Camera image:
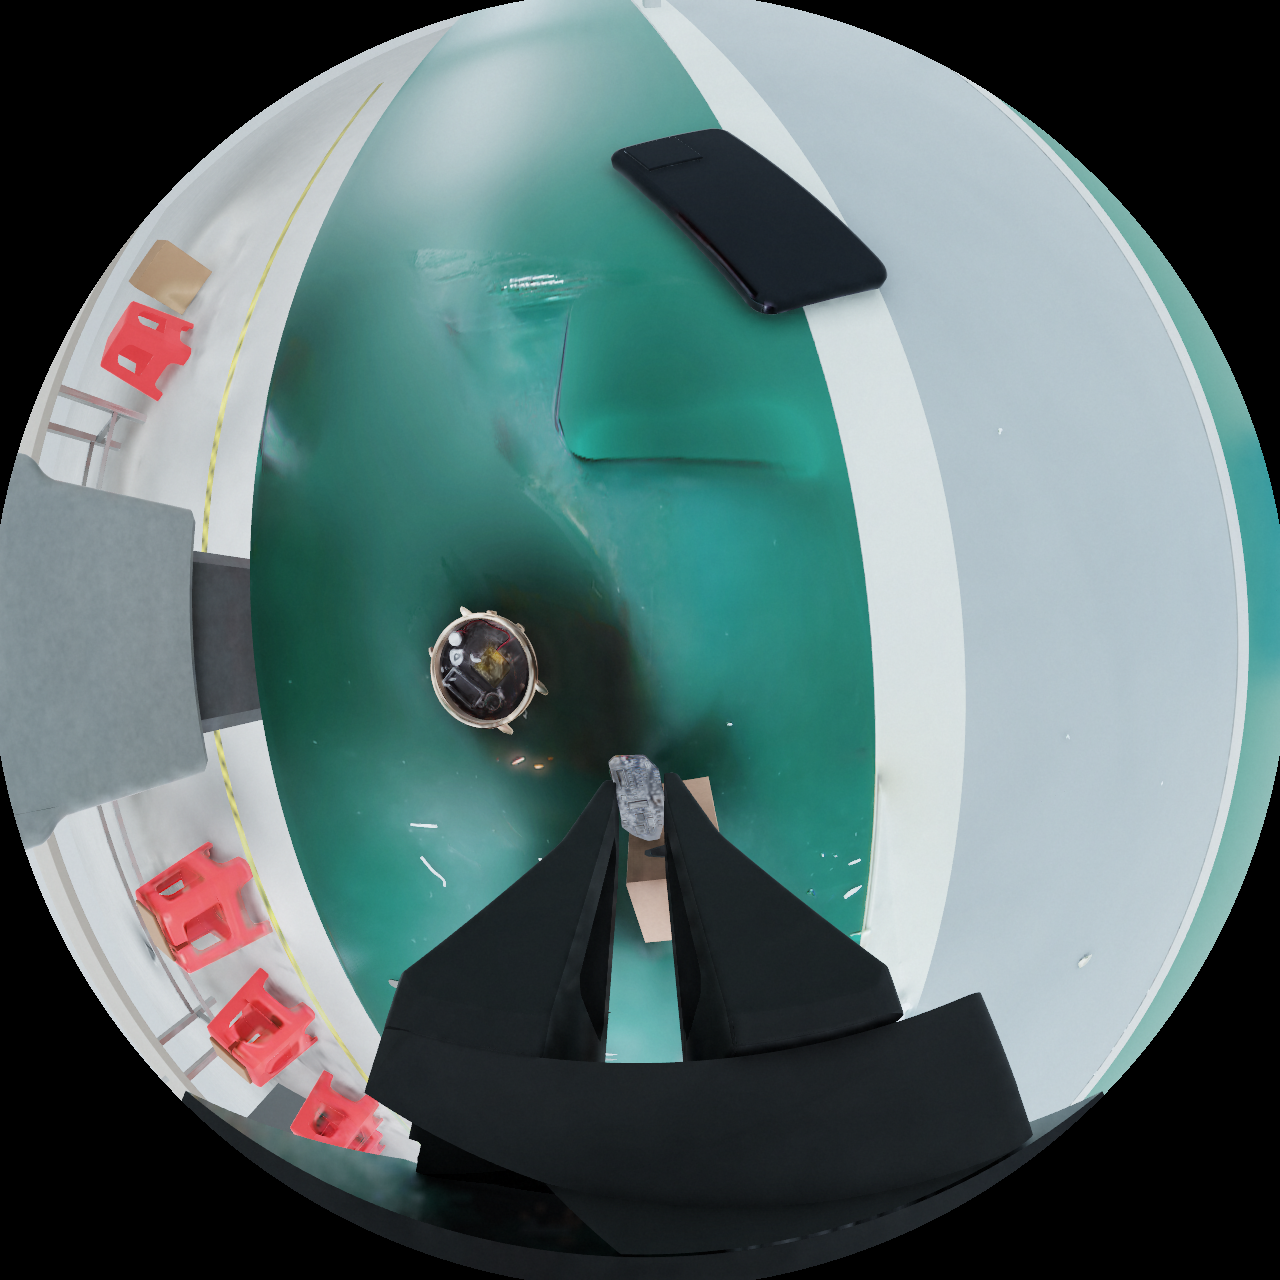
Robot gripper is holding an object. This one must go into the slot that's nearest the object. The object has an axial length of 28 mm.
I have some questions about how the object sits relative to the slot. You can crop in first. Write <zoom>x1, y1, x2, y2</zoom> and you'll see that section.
<zoom>600, 720, 780, 900</zoom>
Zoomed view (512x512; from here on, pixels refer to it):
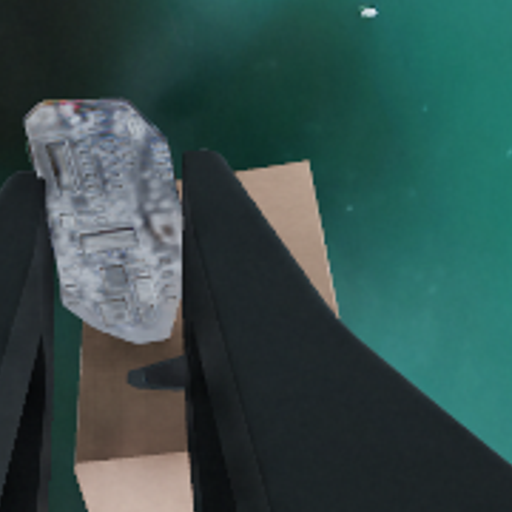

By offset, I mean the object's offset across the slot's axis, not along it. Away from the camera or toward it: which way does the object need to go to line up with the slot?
toward

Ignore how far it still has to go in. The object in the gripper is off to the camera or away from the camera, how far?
Away from the camera, 1.3 mm.

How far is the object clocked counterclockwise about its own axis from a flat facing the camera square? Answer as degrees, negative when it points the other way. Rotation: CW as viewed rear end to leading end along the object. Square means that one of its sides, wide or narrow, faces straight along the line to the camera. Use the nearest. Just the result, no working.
-10

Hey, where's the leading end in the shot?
(146, 340)

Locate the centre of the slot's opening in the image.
(218, 367)

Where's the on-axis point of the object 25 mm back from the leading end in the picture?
(89, 129)

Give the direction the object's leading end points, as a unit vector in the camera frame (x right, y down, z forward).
[0.20, 0.93, 0.30]

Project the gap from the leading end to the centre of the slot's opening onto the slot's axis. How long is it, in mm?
4.5 mm

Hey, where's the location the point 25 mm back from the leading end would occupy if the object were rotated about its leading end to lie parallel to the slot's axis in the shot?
(96, 129)

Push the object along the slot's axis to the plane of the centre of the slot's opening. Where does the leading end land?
(154, 372)
